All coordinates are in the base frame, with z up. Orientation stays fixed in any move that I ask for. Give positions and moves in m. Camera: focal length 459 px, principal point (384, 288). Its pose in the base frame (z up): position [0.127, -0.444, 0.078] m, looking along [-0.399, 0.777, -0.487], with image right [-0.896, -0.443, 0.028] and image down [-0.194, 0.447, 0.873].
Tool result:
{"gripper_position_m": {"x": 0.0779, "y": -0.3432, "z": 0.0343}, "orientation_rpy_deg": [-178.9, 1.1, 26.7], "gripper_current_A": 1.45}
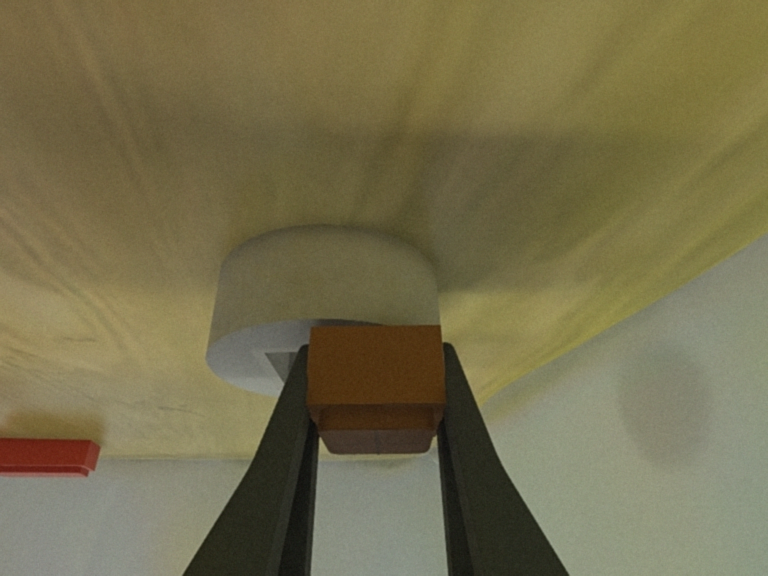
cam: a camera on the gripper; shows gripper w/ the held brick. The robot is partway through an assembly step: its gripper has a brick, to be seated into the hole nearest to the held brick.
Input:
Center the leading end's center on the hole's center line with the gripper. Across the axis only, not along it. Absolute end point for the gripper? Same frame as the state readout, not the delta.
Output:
{"x": 0.0825, "y": -0.3167, "z": 0.0343}

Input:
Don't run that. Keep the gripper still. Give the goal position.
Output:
{"x": 0.0779, "y": -0.3432, "z": 0.0343}

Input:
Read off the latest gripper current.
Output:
1.45 A
